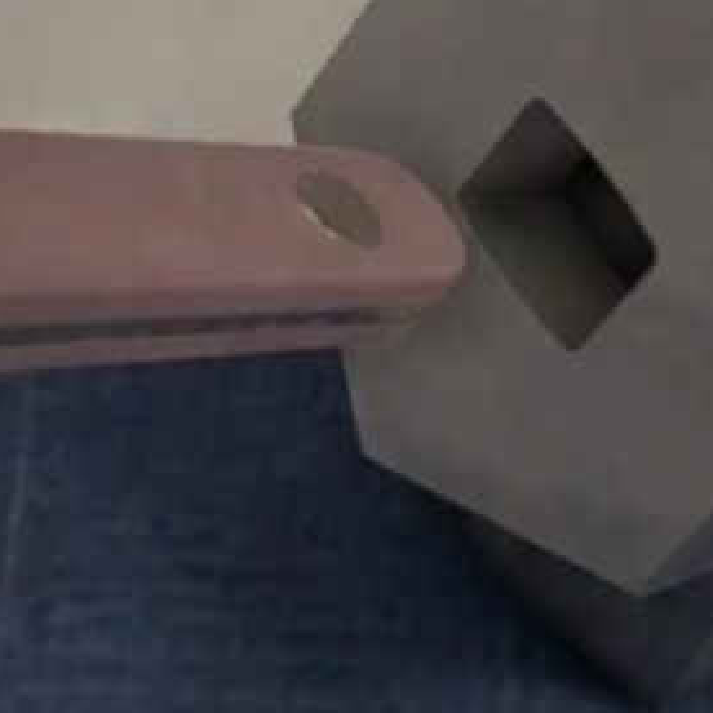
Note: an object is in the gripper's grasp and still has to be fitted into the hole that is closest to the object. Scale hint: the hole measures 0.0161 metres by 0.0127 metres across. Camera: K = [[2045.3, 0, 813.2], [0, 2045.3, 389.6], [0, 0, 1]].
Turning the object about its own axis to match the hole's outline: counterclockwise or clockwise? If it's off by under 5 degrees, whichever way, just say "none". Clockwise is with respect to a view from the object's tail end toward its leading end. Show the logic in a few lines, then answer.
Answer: Across its leading end, its midline runs from (385, 200) to (449, 292)
Matched to the hole, that would run from (384, 201) to (450, 291)
So it's rolled about 2° clockwise
Answer: none

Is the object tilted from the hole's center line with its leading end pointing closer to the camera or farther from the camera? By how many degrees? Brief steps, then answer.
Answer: Leading end at (417, 245)
20 mm back along its center line: (208, 247)
If it were straight, that would be at (188, 272)
The difference has a component of 21.3 px closer to the camera
At about 11.49 px/mm, that's 21.3 / 11.49 = 1.9 mm
Its tail end leans asin(1.9 / 20) = 5° that way, so its leading end points farther from the camera
Answer: Farther, 5 degrees

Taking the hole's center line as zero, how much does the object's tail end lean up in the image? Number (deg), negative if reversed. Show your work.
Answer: Leading end at (417, 245)
20 mm back along its center line: (208, 247)
If it were straight, that would be at (188, 272)
The difference has a component of 22.1 px up in the image
At about 16.78 px/mm, that's 22.1 / 16.78 = 1.3 mm
Its tail end leans asin(1.3 / 20) = 4° that way, so its leading end points down in the image
Answer: 4

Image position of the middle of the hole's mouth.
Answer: (554, 225)

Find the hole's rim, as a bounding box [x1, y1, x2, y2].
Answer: [449, 86, 666, 362]

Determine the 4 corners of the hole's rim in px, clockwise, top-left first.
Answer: (540, 86), (666, 251), (567, 362), (449, 201)

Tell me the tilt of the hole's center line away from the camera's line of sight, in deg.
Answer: 39 degrees

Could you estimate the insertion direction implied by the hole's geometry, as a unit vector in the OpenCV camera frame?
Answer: [0.52, -0.14, 0.84]

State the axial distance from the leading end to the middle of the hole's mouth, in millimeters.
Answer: 14.1 mm

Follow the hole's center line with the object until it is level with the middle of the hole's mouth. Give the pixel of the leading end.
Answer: (547, 230)
